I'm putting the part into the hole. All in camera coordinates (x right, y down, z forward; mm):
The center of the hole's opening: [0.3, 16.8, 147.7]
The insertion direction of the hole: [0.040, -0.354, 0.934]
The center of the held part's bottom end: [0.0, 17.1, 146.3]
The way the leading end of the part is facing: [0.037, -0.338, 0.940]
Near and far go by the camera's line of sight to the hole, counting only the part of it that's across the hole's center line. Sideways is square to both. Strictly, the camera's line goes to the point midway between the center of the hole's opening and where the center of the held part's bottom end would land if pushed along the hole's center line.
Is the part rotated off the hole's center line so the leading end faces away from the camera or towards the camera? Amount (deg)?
Away, 1°
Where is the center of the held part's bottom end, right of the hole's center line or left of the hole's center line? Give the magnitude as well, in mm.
Left, 0.2 mm
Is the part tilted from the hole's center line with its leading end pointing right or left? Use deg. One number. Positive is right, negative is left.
0
